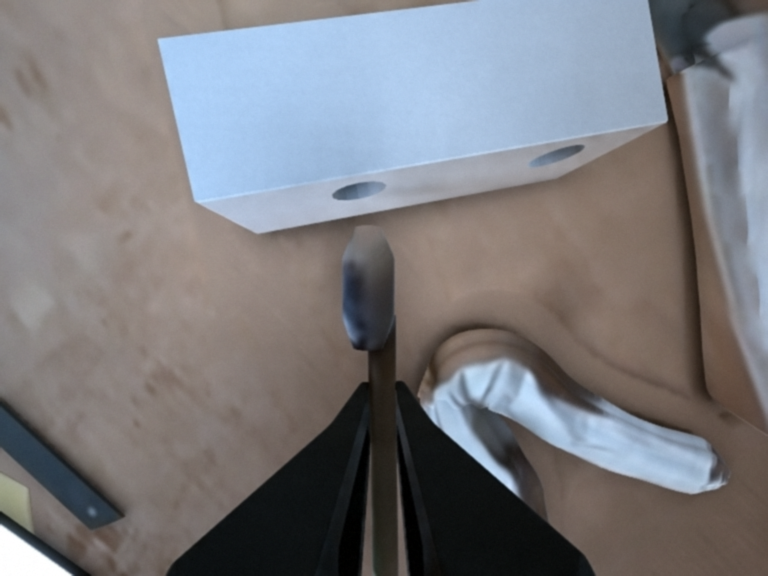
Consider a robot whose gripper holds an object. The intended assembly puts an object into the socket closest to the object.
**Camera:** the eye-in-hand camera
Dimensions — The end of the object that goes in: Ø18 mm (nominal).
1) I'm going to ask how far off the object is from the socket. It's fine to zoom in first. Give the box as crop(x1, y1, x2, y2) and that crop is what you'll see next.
crop(220, 140, 500, 420)
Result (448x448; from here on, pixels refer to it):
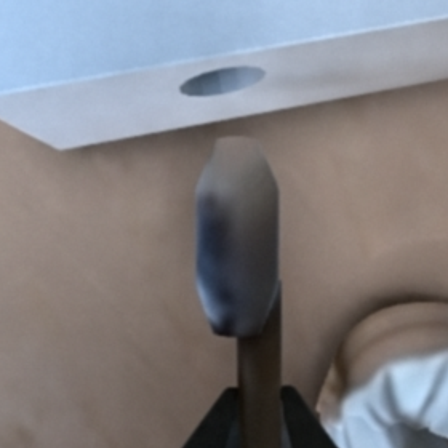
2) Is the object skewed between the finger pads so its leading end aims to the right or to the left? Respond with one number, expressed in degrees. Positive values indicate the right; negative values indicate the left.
0
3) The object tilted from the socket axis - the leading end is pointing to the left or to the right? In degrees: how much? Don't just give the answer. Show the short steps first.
Leading end at x=237, y=140
50 mm back along its center line: x=240, y=372
If it were straight, that would be at x=284, y=366
The difference has a component of 44.2 px to the left
At about 4.61 px/mm, that's 44.2 / 4.61 = 9.6 mm
Its back end leans asin(9.6 / 50) = 11° that way, so its leading end points to the right
Final answer: Right, 11°
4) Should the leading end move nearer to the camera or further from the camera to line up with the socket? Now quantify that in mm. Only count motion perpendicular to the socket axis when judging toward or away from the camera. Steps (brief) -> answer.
Leading end at x=237, y=140, socket at x=222, y=82
Gap along the axis ≈ 13.0 mm
Pushed straight in, it lands at x=224, y=79
Its miss has a component of 2.0 px nearer to the camera
Scale that way ≈ 1.35 px/mm
Offset = 2.0 / 1.35 = 1.5 mm
Final answer: Further, 1.5 mm
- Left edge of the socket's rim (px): x=179, y=91
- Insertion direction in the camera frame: [-0.20, -0.98, -0.04]
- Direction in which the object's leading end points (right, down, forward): [-0.01, -1.00, -0.02]
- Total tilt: 11°
